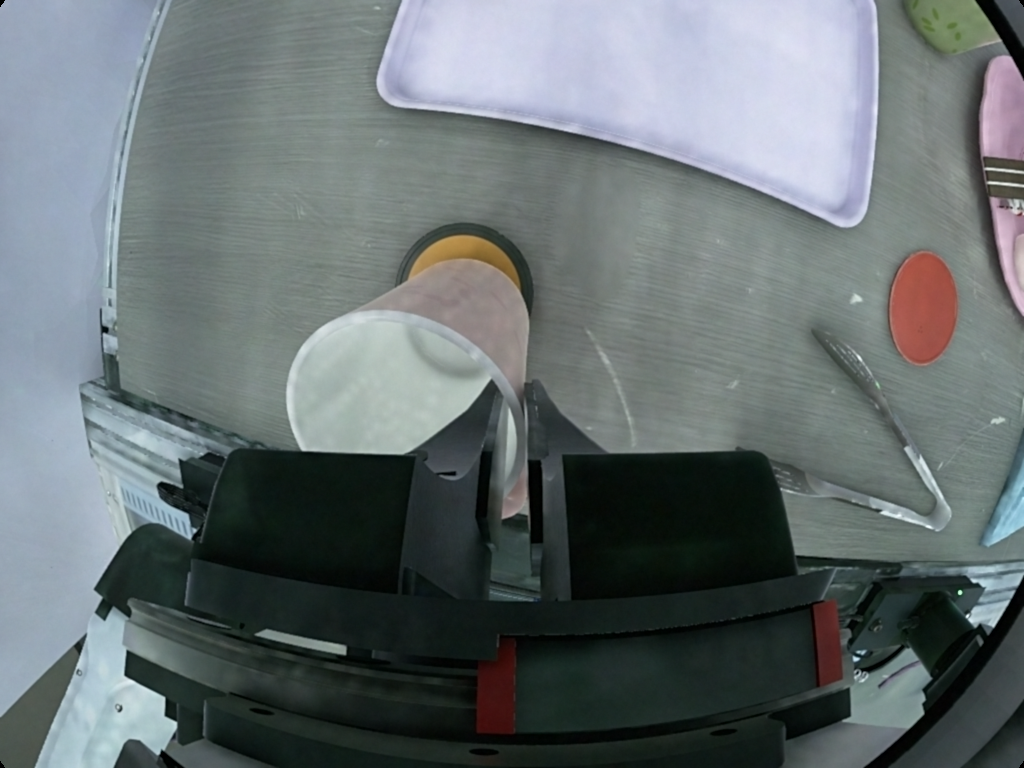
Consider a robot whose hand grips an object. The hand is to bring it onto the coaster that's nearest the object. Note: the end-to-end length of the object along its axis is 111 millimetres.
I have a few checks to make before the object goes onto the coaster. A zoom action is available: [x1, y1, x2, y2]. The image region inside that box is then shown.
[250, 100, 630, 480]
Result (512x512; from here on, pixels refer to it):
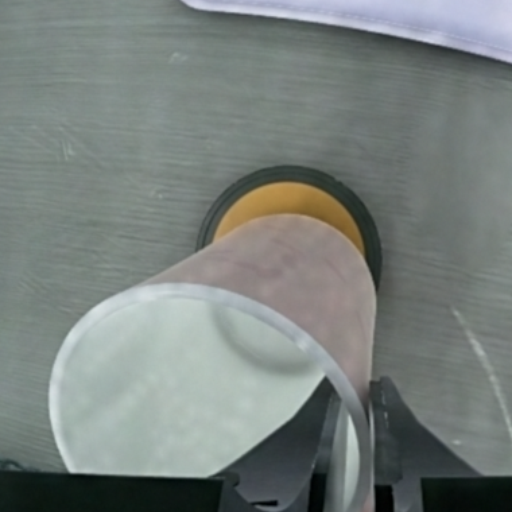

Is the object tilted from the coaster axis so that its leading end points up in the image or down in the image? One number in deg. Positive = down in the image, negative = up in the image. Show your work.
Leading end at (290, 294)
50 mm back along its center line: (259, 346)
If it were straight, that would be at (257, 313)
The difference has a component of 34.0 px down in the image
At about 3.04 px/mm, that's 34.0 / 3.04 = 11.2 mm
Its tail end leans asin(11.2 / 50) = 13° that way, so its leading end points up in the image
=> -13

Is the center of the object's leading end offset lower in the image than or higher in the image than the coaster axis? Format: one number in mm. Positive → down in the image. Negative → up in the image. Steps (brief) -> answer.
Leading end at (290, 294), coaster at (285, 261)
Gap along the axis ≈ 17.2 mm
Pushed straight on, it lands at (299, 289)
Its miss has a component of 28.4 px down in the image
Scale that way ≈ 2.31 px/mm
Offset = 28.4 / 2.31 = 12.3 mm
=> 12.3

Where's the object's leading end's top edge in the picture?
(285, 213)

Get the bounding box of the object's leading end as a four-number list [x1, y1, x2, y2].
[212, 213, 374, 368]

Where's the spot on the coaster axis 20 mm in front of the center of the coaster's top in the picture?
(274, 264)

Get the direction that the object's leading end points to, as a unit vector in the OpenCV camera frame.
[0.11, -0.47, 0.87]

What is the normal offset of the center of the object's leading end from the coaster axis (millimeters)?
13.7 mm
